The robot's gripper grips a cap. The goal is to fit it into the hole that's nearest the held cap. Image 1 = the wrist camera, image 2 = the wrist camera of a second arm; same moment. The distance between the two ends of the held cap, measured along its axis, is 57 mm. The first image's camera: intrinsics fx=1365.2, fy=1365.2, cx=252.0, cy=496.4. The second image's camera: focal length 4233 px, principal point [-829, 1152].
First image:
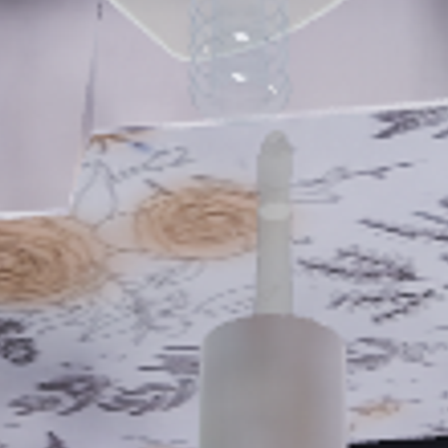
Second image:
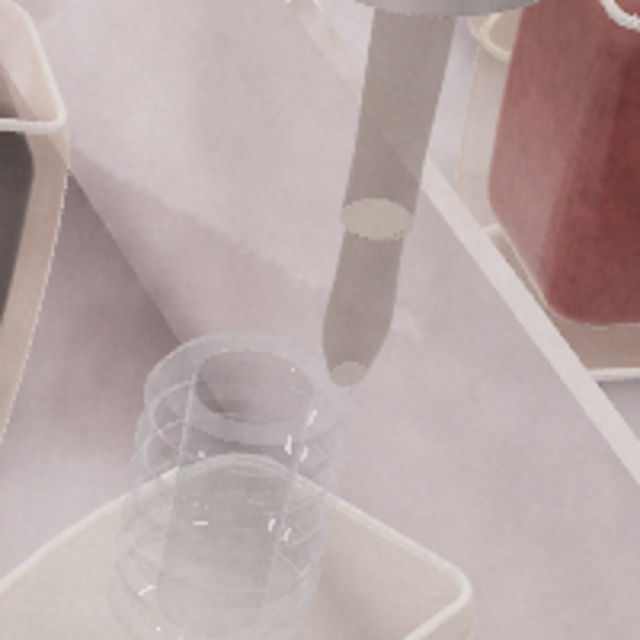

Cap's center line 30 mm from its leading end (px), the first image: [272, 373]
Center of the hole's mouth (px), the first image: [240, 98]
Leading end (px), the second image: [347, 374]
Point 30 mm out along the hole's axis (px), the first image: [243, 338]
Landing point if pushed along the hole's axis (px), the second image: [338, 415]

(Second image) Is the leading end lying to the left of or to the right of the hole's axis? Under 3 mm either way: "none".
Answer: Right

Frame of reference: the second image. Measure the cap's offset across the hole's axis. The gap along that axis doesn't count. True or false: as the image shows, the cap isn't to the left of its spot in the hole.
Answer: True
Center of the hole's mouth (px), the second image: [253, 387]
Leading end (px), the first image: [275, 135]

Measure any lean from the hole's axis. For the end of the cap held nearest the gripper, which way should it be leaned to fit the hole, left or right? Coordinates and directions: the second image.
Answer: right

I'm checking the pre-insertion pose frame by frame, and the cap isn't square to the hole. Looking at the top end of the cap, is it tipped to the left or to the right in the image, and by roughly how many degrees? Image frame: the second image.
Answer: To the left, about 1.7°

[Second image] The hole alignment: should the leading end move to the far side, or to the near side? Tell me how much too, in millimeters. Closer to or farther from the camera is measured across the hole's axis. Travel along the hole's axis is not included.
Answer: Far side, 1 mm
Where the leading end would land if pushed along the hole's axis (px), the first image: [274, 115]
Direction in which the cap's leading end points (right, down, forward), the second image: [0.05, 0.67, 0.74]
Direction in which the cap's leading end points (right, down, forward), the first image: [0.01, -0.93, 0.36]
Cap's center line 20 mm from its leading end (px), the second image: [408, 54]

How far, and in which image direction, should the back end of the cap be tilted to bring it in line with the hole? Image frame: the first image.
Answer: 1.6° to the right

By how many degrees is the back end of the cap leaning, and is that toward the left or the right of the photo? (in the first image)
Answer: 1.6°, toward the left.
